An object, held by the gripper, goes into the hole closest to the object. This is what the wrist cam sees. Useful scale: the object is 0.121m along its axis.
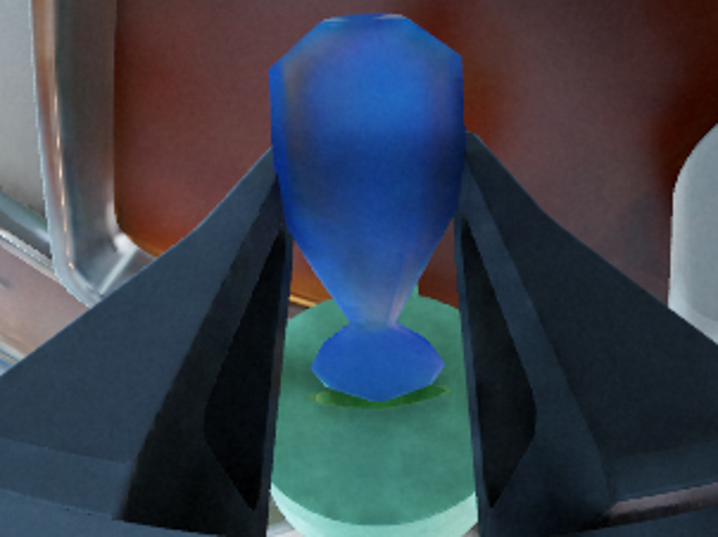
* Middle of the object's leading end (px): (379, 396)
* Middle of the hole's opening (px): (378, 396)
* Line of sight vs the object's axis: 22.2°
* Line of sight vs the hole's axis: 28.5°
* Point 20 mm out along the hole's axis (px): (376, 361)
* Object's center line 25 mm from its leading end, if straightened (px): (375, 349)
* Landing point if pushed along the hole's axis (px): (380, 407)
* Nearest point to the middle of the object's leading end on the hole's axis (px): (377, 385)
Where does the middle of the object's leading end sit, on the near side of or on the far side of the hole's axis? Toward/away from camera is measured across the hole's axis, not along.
Near side
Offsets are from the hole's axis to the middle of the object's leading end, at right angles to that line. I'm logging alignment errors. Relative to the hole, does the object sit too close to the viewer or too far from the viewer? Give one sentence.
It sits too close to the viewer.
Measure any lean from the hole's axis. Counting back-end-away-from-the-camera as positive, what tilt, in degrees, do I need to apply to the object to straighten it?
6.3 degrees
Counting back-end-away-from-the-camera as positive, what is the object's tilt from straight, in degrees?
-6.3 degrees
